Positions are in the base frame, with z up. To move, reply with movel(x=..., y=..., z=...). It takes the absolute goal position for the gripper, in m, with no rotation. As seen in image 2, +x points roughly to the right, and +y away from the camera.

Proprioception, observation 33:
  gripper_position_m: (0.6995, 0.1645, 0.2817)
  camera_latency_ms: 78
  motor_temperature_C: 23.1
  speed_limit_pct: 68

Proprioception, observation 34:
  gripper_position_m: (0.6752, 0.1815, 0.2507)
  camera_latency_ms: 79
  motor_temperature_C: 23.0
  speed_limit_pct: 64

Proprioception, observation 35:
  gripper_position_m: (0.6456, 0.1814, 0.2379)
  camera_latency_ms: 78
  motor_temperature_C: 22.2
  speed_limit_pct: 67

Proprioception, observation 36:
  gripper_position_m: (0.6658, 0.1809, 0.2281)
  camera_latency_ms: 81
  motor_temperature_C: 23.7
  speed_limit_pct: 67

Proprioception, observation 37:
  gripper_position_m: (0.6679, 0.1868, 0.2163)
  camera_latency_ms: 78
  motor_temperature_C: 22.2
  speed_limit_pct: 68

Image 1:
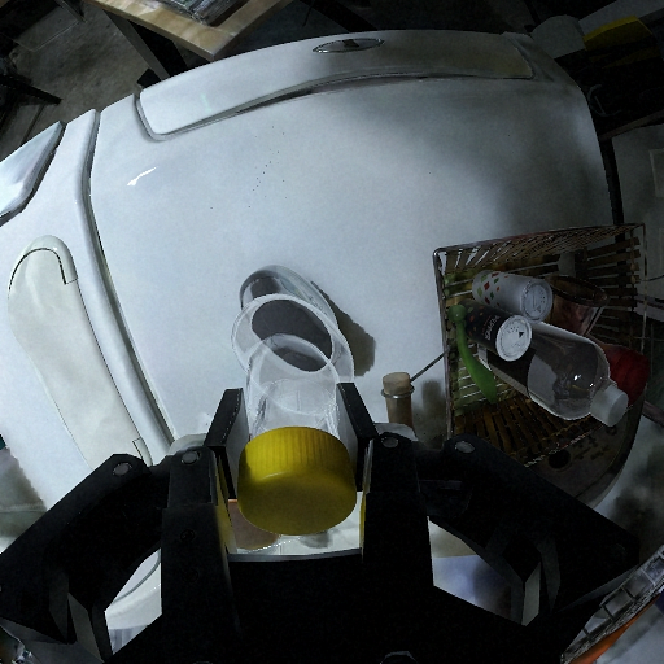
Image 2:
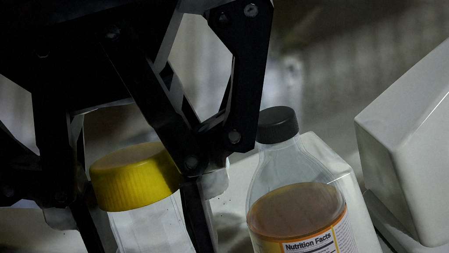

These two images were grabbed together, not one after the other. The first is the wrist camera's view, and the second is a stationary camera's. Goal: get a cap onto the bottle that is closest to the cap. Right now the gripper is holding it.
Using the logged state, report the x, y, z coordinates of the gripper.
(0.6679, 0.1868, 0.2163)
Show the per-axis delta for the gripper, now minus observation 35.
(0.0223, 0.0054, -0.0216)
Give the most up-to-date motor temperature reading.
22.2 C
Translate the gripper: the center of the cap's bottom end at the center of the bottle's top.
movel(x=0.6668, y=0.1832, z=0.2120)
